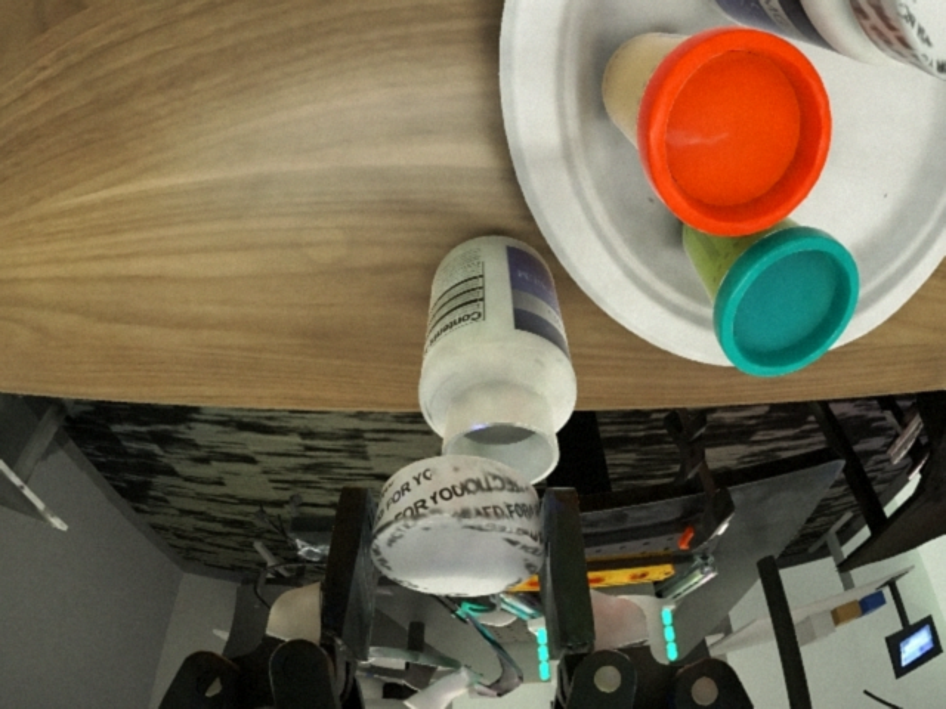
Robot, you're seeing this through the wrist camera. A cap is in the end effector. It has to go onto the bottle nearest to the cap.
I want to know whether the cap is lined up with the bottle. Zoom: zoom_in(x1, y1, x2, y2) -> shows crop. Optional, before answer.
zoom_in(280, 300, 610, 630)
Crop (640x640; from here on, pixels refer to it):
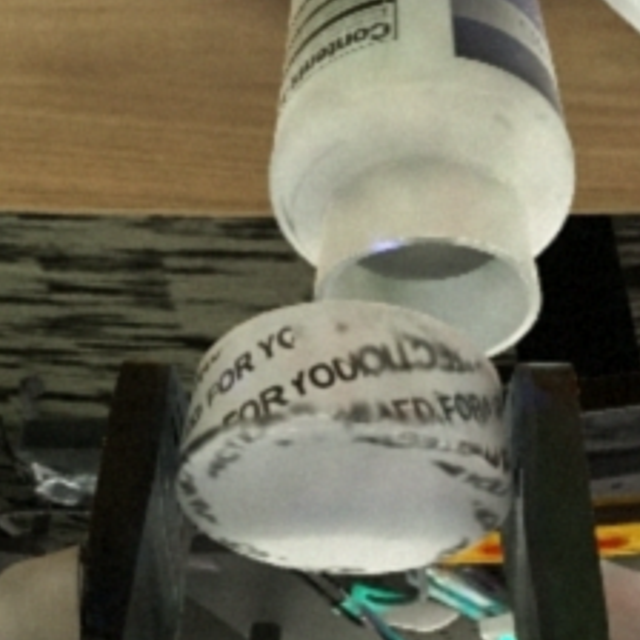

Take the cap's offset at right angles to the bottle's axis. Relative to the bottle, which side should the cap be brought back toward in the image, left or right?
Right

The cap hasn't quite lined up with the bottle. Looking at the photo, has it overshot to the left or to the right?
It has overshot to the left.

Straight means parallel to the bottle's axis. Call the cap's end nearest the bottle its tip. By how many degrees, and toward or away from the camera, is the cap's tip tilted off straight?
5 degrees, away from the camera.

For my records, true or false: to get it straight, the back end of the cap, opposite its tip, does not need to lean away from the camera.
False
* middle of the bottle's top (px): [427, 310]
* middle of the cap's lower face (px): [348, 391]
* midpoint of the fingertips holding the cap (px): [347, 396]
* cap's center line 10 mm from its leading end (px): [345, 458]
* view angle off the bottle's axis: 55°
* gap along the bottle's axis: 12 mm
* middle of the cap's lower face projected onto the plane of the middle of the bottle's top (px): [350, 312]
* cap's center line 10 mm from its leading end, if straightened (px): [346, 461]
